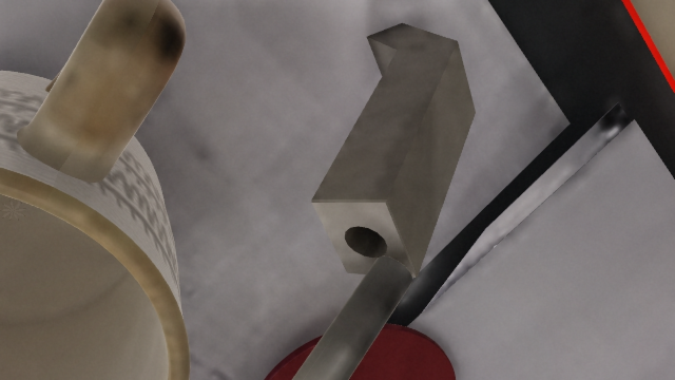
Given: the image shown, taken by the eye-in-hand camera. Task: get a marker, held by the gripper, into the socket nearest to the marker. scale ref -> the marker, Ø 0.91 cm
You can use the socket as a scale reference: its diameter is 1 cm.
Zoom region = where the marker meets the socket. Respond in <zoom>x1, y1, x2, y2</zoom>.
<zoom>250, 130, 500, 380</zoom>
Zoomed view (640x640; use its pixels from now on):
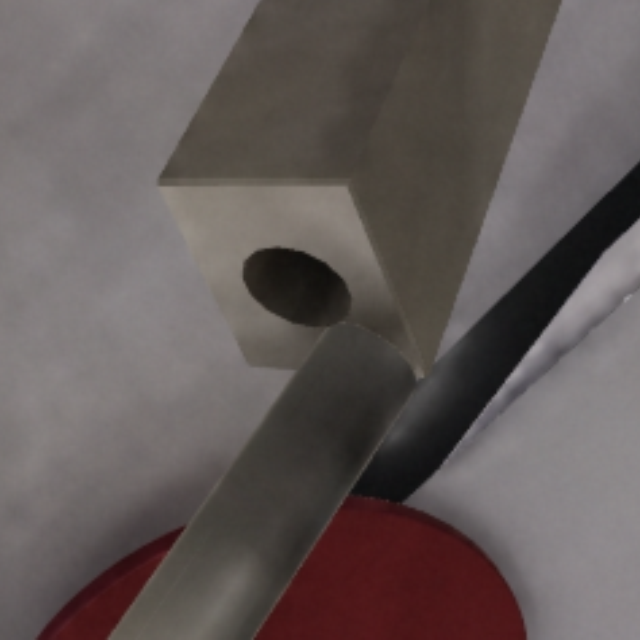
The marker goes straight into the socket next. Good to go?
No. Tilt the marker's tail end 11° right and 13° toward the camera, pivoting on its leading end. Shift the marker 8 mm left and 1 mm toward the camera. Then guide it straight in.
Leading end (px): [374, 353]
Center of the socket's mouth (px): [296, 287]
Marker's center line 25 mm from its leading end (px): [206, 601]
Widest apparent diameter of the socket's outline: 115 px
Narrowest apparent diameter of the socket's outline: 69 px
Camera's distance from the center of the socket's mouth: 12.8 cm
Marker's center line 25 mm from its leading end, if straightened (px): [273, 611]
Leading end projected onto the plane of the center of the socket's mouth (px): [383, 330]
